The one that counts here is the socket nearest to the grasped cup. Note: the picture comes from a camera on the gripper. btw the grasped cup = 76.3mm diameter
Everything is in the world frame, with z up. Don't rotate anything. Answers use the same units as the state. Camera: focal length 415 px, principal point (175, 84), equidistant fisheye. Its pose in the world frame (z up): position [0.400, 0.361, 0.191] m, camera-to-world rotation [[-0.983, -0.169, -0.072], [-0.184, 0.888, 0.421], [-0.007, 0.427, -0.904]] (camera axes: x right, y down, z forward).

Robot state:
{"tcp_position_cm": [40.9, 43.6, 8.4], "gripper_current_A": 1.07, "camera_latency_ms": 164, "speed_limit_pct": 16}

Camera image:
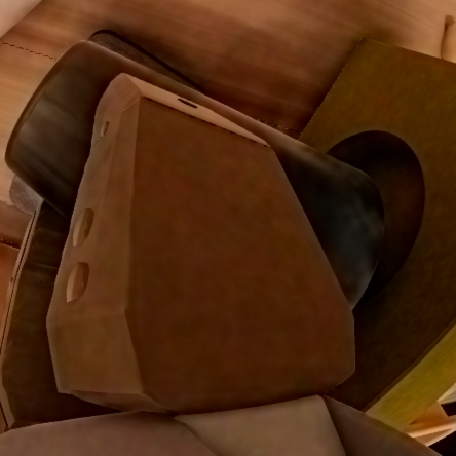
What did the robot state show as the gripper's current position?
[40.9, 43.6, 8.4]

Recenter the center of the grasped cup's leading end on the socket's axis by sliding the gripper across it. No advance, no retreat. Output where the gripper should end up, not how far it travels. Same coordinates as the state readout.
[40.4, 42.3, 6.9]
